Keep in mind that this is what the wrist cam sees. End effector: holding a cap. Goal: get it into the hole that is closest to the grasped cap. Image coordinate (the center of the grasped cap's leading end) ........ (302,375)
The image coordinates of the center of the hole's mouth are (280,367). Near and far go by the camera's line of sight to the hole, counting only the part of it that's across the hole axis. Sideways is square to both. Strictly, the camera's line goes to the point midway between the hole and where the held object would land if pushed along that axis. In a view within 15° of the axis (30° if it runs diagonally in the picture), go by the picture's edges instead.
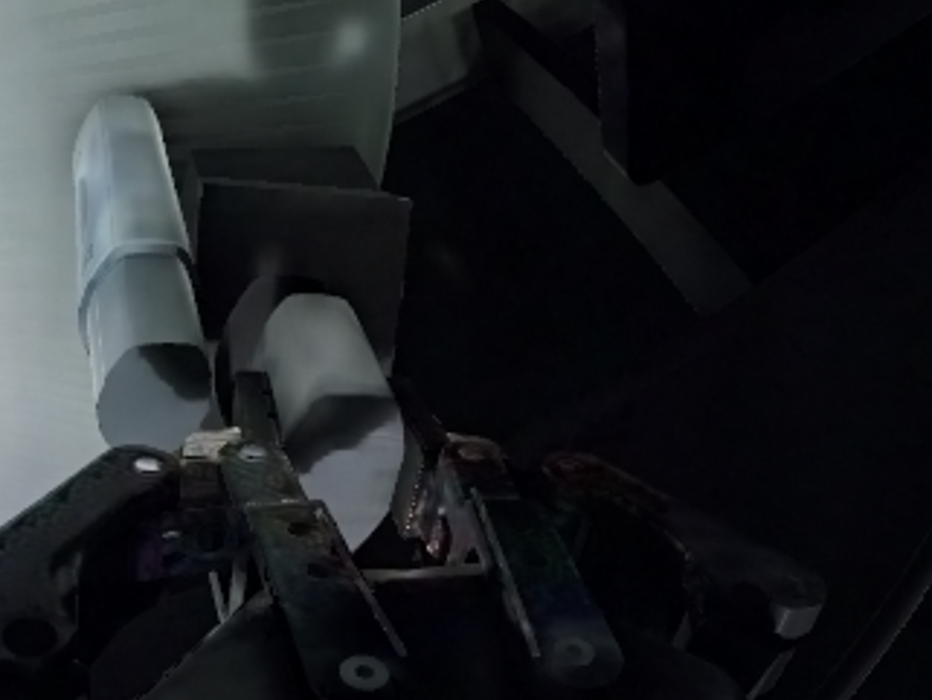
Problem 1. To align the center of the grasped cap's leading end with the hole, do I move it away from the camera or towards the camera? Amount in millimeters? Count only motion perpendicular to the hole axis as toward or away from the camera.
0.0 mm

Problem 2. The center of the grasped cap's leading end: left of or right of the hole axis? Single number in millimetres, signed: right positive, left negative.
4.7
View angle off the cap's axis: 32°
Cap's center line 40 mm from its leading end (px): (330,469)
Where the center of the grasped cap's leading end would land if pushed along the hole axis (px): (295,360)
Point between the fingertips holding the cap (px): (317,412)
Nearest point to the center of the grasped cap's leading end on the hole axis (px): (286,382)

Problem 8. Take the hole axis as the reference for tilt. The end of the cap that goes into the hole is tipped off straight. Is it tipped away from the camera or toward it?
toward

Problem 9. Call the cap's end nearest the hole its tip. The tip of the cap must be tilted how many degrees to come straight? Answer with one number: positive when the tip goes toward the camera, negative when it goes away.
-11°
